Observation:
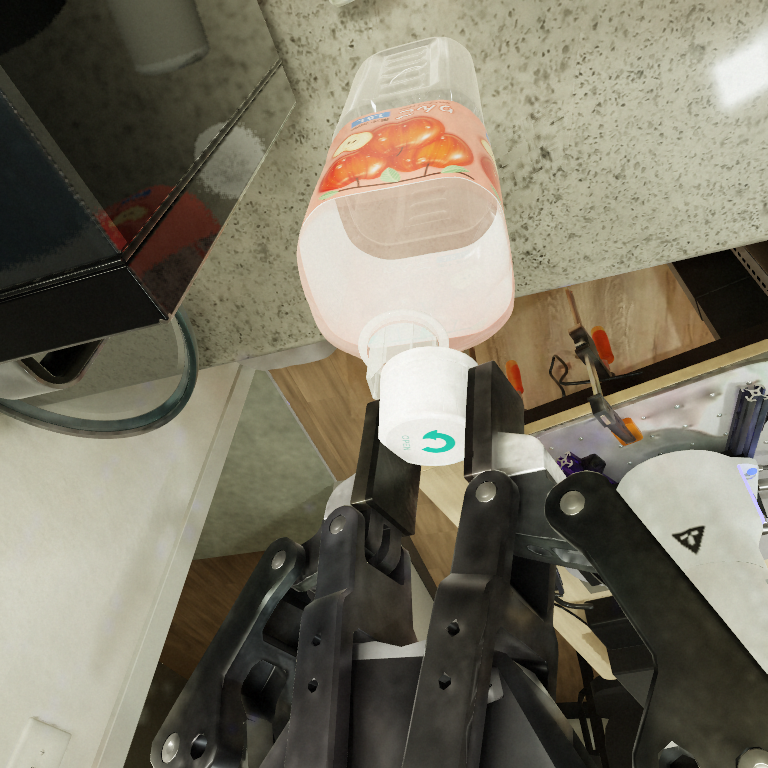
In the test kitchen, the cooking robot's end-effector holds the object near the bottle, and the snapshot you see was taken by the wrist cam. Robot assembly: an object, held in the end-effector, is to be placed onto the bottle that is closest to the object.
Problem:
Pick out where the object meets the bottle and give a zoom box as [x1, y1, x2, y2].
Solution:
[300, 240, 550, 490]
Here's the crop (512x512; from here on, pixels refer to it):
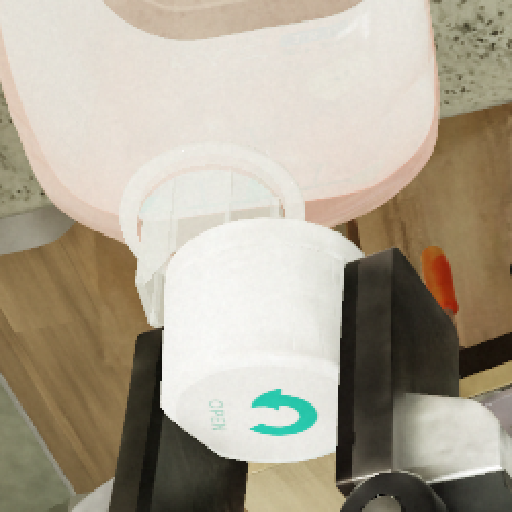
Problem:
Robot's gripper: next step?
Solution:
Swing the object's back end 10 deg toward the camera, pivoting on its leading end. Move the object 8.4 mm left and 10.7 mm away from the camera. Then guide it straight on.
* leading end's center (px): (267, 282)
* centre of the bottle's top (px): (213, 295)
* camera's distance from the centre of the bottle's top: 18.1 cm
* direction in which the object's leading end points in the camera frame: [0.06, -0.80, 0.59]
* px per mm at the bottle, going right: 6.2
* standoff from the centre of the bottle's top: 8.1 mm
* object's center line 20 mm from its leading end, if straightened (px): (268, 381)
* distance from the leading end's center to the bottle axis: 13.6 mm
